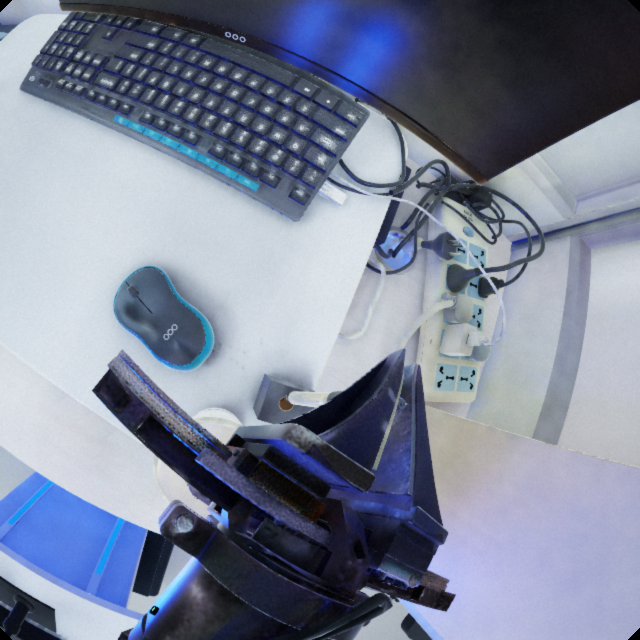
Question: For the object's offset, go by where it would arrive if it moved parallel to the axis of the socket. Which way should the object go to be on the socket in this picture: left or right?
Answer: left

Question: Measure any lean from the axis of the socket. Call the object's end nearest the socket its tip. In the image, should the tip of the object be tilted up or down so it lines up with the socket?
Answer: up

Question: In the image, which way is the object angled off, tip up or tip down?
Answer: Tip down

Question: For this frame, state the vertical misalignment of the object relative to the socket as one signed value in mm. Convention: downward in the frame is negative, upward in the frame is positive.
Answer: +5.5 mm

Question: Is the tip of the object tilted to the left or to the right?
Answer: The tip is tilted to the left.
